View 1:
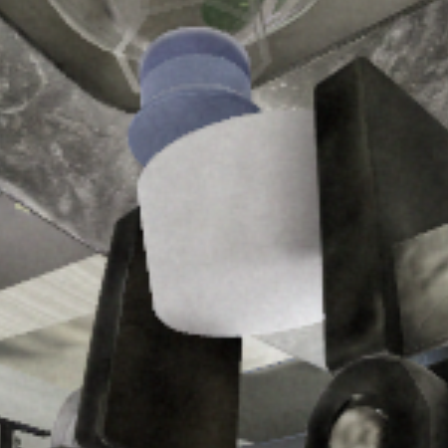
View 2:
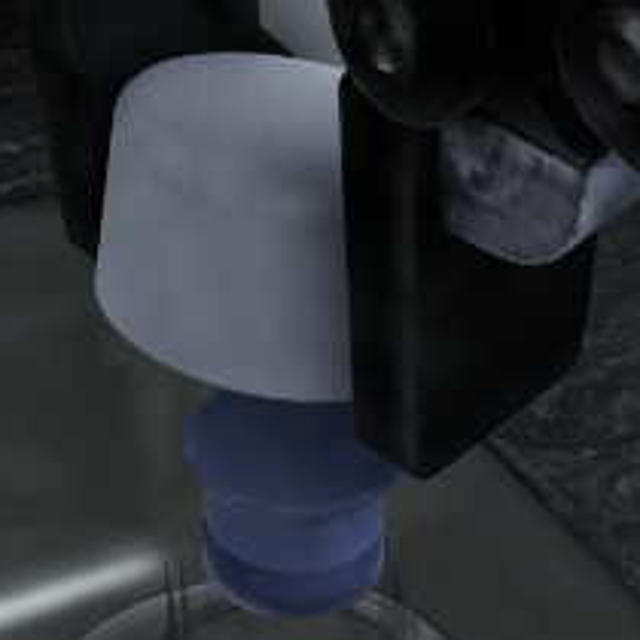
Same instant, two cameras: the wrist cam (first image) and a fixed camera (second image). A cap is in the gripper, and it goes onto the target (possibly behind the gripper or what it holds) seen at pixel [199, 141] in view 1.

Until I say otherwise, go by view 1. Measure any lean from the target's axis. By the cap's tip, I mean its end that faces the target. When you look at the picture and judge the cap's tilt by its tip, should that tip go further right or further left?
The tip should go further right.

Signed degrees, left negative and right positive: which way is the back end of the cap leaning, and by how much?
+4°

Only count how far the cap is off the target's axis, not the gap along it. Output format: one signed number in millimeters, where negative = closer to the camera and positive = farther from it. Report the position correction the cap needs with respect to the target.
2.5

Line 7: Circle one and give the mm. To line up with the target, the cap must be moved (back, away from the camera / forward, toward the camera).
Back, away from the camera, 2.5 mm

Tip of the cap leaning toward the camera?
Yes

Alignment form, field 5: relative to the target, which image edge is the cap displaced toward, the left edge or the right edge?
Right edge

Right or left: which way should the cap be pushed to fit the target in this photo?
It should be pushed to the left.

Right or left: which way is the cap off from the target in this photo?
It's off to the right.
